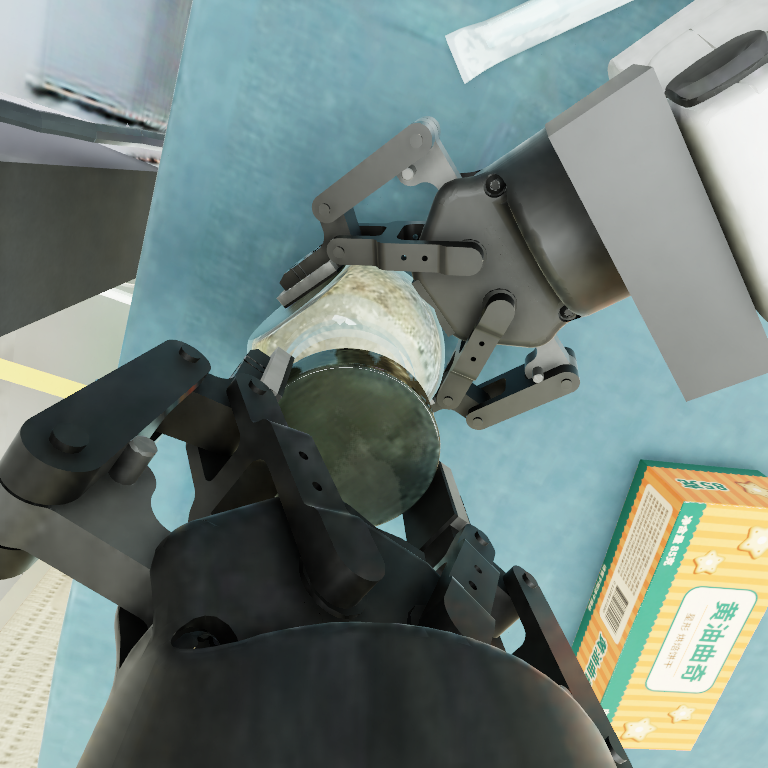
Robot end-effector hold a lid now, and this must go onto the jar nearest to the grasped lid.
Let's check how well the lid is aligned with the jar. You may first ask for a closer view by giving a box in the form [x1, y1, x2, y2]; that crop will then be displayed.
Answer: [220, 260, 520, 560]
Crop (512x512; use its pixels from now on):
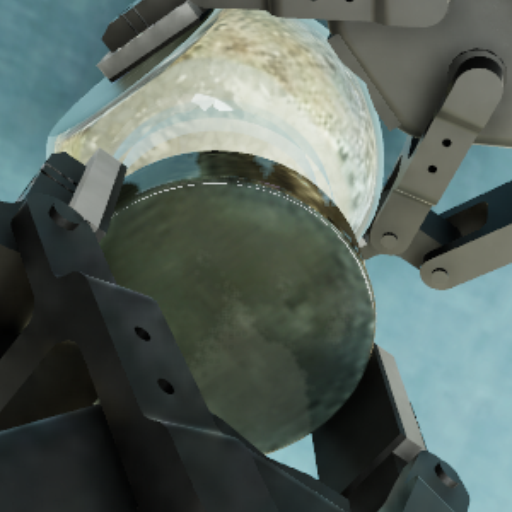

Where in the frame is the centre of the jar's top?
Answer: (216, 238)

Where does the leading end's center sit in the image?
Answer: (216, 291)

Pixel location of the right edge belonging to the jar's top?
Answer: (340, 241)

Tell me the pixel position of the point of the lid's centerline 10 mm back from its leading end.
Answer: (216, 313)

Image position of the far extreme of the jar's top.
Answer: (213, 347)

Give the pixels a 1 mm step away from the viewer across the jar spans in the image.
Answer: 3.8

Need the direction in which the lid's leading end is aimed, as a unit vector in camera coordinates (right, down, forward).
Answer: [-0.06, -0.37, 0.93]

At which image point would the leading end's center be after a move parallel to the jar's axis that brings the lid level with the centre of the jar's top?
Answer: (217, 249)

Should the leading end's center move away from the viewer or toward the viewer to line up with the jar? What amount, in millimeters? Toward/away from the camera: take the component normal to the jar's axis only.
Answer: 2.8 mm toward

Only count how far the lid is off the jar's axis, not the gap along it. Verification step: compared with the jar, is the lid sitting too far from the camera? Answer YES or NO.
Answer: YES

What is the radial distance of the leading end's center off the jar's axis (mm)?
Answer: 2.9
